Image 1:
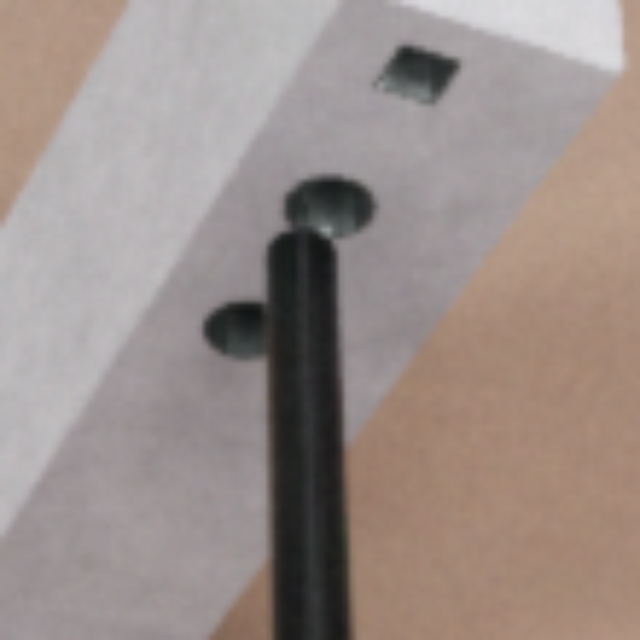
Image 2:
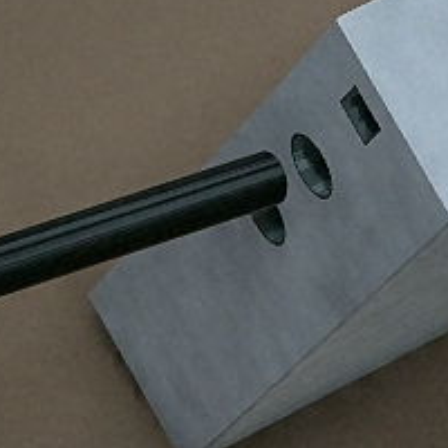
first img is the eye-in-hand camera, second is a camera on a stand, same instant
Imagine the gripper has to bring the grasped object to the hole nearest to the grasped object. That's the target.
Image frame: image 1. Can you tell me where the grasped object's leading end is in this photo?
[300, 257]
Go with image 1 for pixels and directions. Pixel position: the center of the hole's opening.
[329, 207]
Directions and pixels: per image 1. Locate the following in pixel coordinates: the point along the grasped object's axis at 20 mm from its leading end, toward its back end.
[305, 411]
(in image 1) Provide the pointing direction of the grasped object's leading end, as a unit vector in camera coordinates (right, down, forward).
[-0.04, -0.62, 0.78]
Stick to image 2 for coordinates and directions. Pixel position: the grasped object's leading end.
[270, 177]
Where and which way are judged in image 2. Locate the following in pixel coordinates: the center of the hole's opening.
[311, 166]
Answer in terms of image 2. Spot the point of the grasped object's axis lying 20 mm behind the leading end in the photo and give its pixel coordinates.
[116, 228]
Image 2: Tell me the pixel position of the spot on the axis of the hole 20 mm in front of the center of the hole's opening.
[151, 246]
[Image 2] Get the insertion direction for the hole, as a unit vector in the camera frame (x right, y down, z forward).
[0.83, -0.40, 0.39]
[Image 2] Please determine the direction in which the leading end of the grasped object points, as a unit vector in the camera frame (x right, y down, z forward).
[0.80, -0.24, 0.55]
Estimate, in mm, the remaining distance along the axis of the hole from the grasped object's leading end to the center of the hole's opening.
3.5 mm
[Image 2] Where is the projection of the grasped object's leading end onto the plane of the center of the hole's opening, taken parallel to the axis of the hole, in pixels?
[297, 164]
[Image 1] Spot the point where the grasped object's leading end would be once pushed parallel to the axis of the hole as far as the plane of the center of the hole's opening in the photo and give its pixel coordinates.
[300, 225]
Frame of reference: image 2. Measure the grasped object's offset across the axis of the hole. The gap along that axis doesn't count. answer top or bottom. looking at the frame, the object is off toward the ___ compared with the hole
top
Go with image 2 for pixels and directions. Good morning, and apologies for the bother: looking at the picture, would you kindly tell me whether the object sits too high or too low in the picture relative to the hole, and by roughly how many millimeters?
Too high, by 0.8 mm
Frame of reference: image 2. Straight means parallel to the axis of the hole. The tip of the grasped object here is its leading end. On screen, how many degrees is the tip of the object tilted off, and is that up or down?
7°, down
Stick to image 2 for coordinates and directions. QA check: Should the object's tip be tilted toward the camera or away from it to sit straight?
The tip should be tilted 12° toward the camera.
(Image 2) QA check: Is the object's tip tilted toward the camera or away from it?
The tip is tilted 12° away from the camera.
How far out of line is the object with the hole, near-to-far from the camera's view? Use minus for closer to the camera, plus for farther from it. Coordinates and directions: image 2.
+3.0 mm
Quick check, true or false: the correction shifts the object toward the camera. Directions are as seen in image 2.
True
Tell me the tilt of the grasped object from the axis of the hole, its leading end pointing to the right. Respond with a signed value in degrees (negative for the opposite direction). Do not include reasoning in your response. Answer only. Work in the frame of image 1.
-1
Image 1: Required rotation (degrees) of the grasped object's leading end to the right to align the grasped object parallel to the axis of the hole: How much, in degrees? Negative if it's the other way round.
1
